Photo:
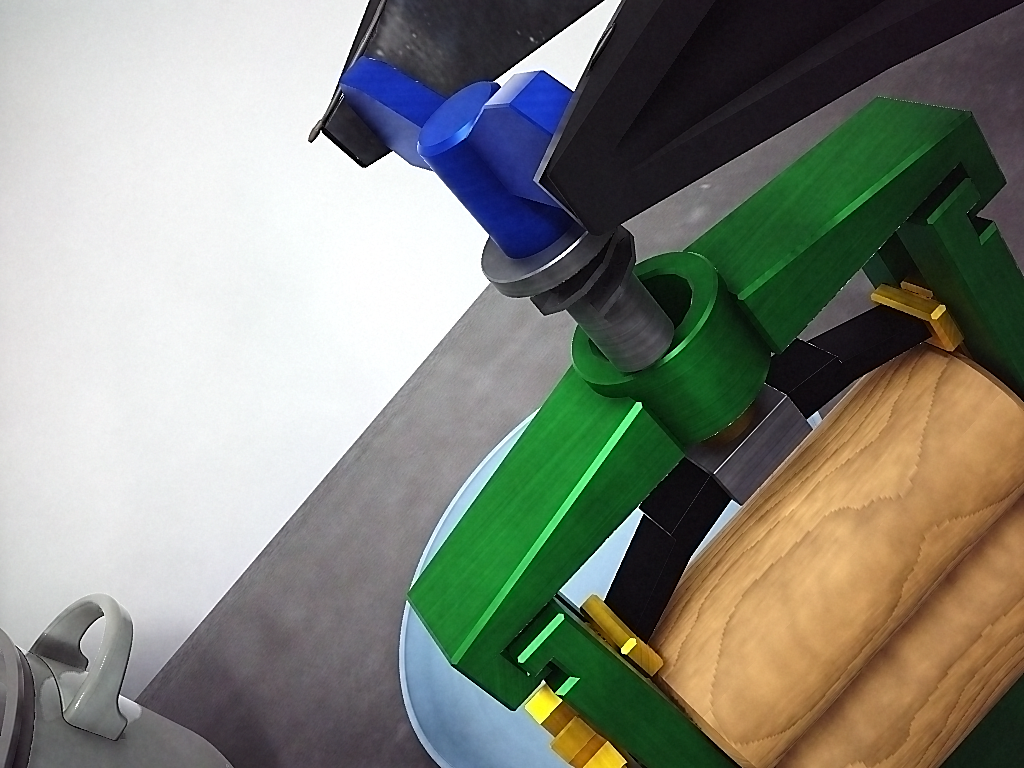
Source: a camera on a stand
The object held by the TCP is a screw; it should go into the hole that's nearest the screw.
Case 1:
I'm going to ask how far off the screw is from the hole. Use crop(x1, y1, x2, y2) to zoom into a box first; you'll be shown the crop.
crop(410, 90, 830, 510)
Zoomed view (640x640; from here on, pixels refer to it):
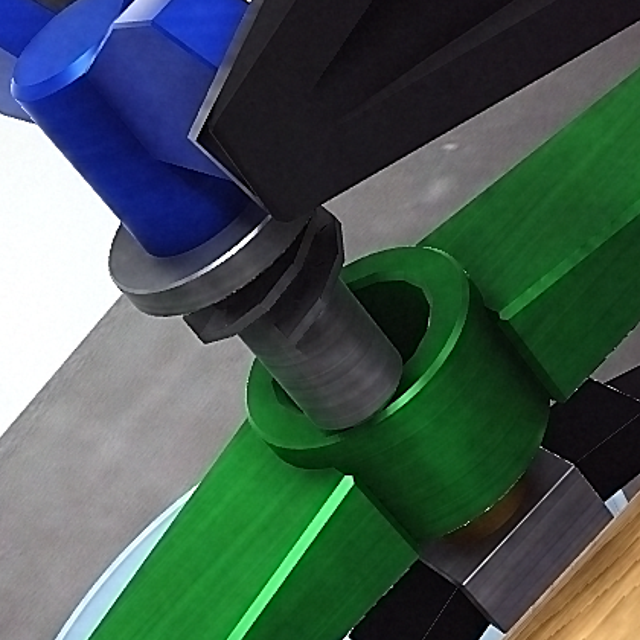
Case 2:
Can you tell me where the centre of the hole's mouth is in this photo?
x=350, y=342
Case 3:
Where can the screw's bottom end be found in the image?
x=361, y=395
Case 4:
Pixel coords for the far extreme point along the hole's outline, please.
x=320, y=306
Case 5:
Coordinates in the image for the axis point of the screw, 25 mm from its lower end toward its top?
x=233, y=238
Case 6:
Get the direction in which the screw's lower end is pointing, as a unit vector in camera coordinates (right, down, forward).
[0.59, 0.62, 0.52]
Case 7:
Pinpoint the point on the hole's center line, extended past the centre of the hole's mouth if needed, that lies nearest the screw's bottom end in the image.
x=347, y=338
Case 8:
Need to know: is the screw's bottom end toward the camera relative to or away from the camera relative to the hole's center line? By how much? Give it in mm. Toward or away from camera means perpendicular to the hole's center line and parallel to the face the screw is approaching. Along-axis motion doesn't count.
10.5 mm toward
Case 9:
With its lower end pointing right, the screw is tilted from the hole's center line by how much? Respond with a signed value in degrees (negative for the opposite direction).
-1
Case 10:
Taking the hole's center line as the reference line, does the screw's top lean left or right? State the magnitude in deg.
1° right
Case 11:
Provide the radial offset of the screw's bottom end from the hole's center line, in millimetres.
10.9
